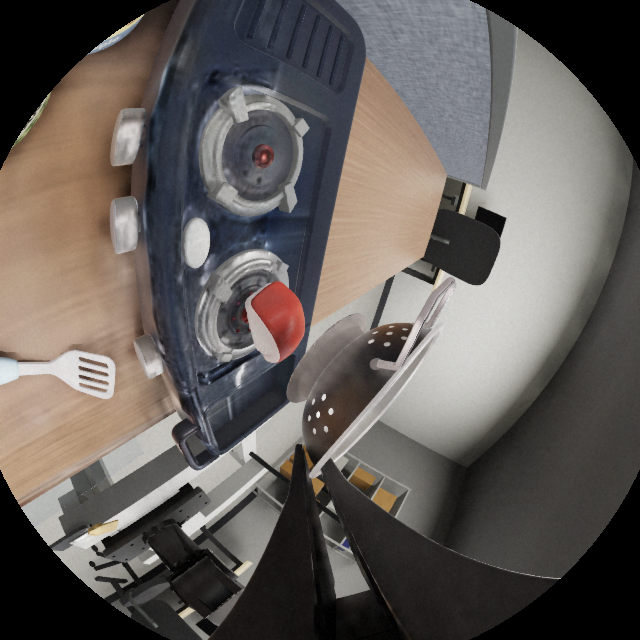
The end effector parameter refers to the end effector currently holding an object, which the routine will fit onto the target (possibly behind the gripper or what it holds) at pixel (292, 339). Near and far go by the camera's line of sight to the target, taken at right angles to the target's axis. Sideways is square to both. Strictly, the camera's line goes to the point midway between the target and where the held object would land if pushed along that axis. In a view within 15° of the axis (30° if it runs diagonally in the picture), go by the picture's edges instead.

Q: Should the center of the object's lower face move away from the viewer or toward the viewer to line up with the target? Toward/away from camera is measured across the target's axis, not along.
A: Away
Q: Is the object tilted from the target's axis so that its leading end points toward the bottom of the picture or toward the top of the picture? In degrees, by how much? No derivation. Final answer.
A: 9 degrees up
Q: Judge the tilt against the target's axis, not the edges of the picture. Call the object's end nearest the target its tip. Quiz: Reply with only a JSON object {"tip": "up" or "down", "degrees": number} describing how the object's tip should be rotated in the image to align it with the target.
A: {"tip": "down", "degrees": 9}
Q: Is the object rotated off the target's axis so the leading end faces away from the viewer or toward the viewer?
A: Away
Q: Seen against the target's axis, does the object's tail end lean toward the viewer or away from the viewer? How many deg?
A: 2 degrees toward
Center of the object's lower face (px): [329, 360]
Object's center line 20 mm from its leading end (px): [356, 383]
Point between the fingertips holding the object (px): [307, 445]
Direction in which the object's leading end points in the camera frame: [-0.70, -0.55, 0.46]
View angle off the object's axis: 70 degrees
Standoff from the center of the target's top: 29.6 mm
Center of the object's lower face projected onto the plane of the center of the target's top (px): [287, 335]
